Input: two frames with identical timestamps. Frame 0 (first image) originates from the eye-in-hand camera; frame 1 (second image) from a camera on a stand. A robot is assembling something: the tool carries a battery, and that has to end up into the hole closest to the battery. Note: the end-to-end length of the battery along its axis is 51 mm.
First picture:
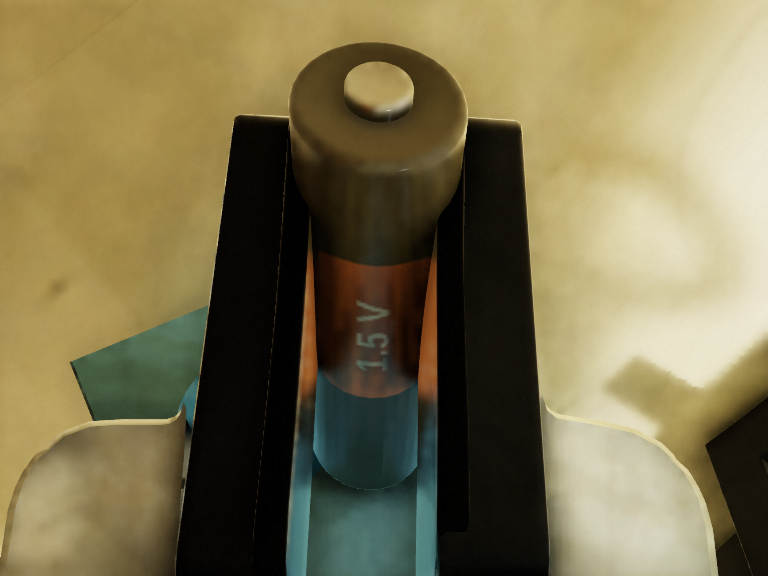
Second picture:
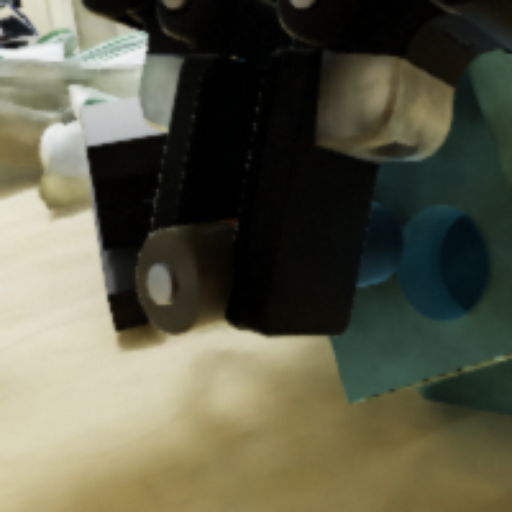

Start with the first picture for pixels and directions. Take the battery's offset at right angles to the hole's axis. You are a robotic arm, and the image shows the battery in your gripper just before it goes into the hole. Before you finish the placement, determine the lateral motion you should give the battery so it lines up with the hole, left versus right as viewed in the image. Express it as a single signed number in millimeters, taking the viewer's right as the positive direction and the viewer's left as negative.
-13.1 mm

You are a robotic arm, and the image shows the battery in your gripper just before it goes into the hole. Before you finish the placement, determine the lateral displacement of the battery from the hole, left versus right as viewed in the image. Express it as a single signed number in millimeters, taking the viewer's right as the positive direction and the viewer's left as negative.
+13.1 mm

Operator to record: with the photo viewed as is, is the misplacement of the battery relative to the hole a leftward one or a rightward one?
Rightward

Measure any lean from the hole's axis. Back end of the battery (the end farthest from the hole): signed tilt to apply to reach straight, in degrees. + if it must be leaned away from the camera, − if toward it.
-4°

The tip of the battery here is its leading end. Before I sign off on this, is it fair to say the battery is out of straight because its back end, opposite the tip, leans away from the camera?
Yes

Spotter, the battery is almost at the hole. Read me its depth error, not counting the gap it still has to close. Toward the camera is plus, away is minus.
+2.9 mm

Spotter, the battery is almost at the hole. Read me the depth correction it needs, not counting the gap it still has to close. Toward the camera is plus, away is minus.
-2.9 mm
